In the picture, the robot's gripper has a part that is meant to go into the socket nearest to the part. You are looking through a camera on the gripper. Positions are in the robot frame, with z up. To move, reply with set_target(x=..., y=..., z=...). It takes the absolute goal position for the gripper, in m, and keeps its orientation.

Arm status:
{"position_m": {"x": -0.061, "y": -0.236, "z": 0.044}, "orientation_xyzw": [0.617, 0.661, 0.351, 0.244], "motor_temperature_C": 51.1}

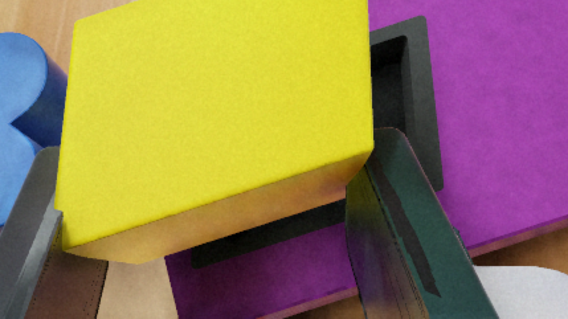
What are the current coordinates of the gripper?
{"x": -0.061, "y": -0.236, "z": 0.044}
